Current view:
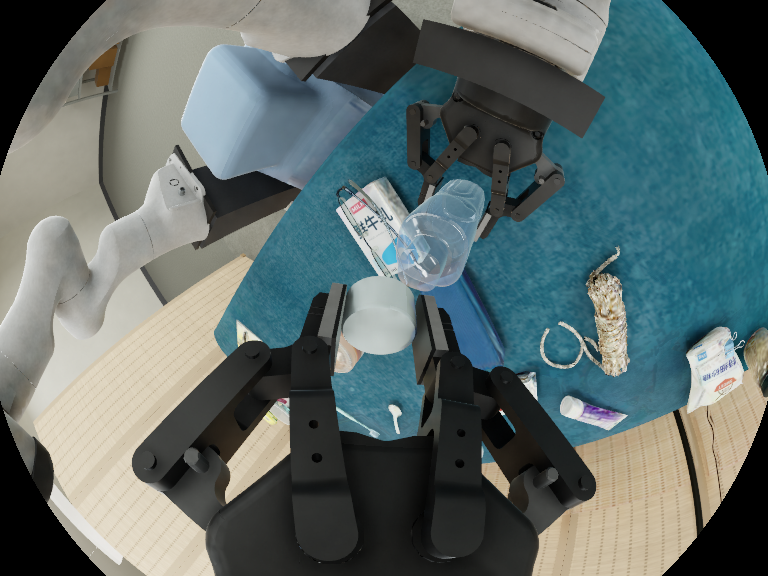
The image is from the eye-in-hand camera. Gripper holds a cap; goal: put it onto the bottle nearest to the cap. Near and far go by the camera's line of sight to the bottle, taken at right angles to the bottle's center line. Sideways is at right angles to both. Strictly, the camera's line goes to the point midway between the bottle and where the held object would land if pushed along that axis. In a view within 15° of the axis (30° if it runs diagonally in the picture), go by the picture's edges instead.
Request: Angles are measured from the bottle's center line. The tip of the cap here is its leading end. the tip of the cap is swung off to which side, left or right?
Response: left
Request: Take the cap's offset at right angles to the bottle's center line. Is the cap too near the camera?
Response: No
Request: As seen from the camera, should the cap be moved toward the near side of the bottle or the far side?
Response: near
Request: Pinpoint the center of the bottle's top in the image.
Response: x=418, y=270
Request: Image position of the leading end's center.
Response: x=380, y=303
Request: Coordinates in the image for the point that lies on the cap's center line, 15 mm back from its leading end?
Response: x=379, y=327
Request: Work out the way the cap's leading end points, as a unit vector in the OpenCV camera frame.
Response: [0.02, -0.67, 0.75]
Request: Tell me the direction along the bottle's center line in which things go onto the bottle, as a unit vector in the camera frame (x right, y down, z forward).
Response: [0.39, -0.49, 0.78]
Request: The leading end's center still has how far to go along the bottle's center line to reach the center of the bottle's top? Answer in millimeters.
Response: 38.0 mm
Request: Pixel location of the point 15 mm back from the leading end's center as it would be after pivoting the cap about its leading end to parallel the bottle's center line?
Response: x=366, y=322
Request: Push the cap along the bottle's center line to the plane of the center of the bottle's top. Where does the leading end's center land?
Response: x=406, y=269
